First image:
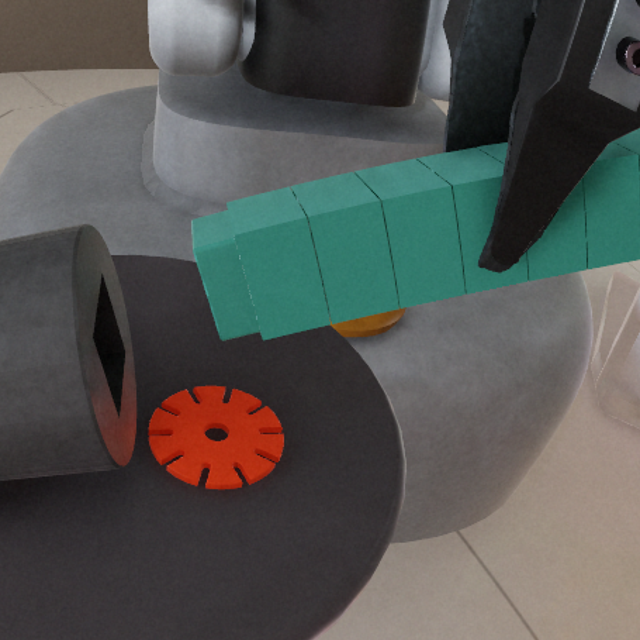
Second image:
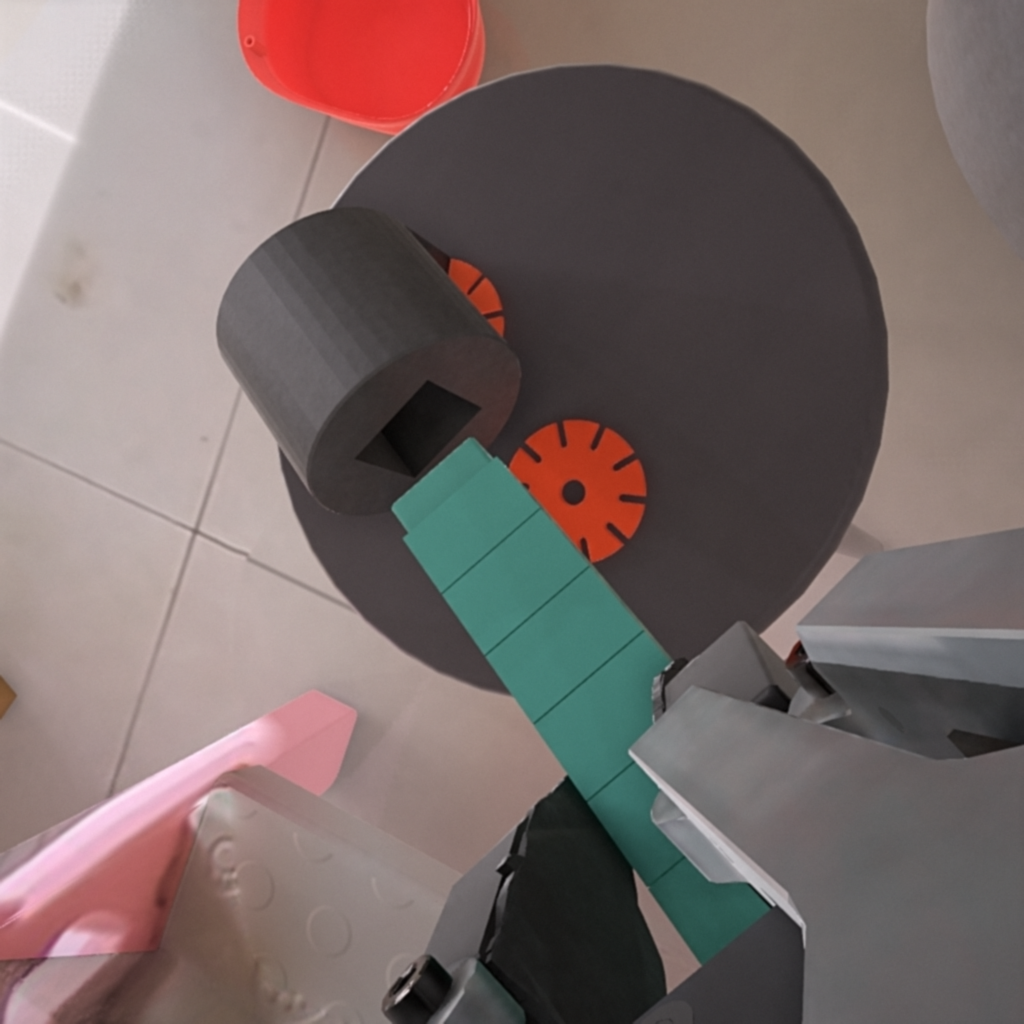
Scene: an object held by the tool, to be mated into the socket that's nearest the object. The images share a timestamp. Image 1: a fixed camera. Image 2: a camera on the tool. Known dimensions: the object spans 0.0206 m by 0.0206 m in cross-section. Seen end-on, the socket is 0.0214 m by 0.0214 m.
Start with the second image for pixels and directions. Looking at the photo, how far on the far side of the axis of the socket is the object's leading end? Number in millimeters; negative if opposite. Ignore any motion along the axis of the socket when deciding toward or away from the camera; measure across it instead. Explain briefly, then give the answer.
The second image: leading end at (453, 491), socket at (420, 432)
The first image: leading end at (205, 278), socket at (110, 345)
Let g be the gap along the axis, d the offset away from the second image's camera, and s the offset to the right in the second image
s ≈ -1.9 mm
In the second image it looks 11.8 mm out along the axis: 0.85 g + 0.53 d = 11.8
In the first image it looks -10.1 mm across the axis (down is positive): 0.94 d - 0.34 s = -10.1
Solving: g = 21.0 mm, d = -11.4 mm
=> -11.4
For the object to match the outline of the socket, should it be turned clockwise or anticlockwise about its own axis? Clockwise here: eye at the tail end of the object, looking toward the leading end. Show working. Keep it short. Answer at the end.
Across its leading end, its midline runs from (414, 525) to (492, 457)
Matched to the socket, that would run from (420, 528) to (487, 453)
So it's rolled about 12° clockwise
=> Anticlockwise
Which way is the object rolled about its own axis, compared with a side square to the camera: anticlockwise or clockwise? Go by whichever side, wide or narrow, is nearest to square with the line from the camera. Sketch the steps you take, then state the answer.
Across its leading end, its midline runs from (414, 525) to (492, 457)
Square to the camera, that would run from (411, 523) to (494, 459)
So it's rolled about 6° anticlockwise
=> Anticlockwise
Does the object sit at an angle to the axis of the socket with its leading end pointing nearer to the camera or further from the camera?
Further
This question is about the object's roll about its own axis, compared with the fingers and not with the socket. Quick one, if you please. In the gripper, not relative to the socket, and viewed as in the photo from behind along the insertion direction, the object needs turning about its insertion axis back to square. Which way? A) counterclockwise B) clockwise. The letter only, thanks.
A
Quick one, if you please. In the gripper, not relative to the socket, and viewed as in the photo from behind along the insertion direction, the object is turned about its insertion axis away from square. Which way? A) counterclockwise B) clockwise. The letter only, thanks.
B
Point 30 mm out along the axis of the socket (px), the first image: (260, 326)
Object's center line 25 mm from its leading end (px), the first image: (334, 246)
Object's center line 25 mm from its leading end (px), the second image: (530, 590)
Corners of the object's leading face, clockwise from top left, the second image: (388, 506), (470, 434), (511, 477), (437, 542)
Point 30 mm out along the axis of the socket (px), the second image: (504, 541)
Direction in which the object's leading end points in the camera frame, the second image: [-0.54, -0.66, 0.52]
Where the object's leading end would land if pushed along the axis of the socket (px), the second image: (393, 412)
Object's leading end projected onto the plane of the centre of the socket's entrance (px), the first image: (97, 294)
